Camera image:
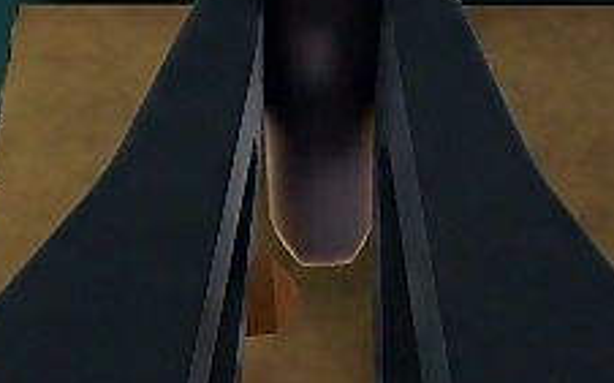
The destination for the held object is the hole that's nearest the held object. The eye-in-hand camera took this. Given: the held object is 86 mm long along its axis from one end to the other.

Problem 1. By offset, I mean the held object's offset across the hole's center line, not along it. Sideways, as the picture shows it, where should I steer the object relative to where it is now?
Further left

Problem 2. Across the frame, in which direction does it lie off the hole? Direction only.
right

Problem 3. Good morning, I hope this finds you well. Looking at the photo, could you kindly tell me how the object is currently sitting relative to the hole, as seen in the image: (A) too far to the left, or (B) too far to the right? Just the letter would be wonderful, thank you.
B

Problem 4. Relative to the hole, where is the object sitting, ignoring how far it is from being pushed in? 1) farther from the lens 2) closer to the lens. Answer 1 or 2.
2

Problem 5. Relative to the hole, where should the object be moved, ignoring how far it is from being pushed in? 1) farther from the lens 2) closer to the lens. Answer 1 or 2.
1

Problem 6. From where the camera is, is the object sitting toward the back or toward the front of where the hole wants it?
front
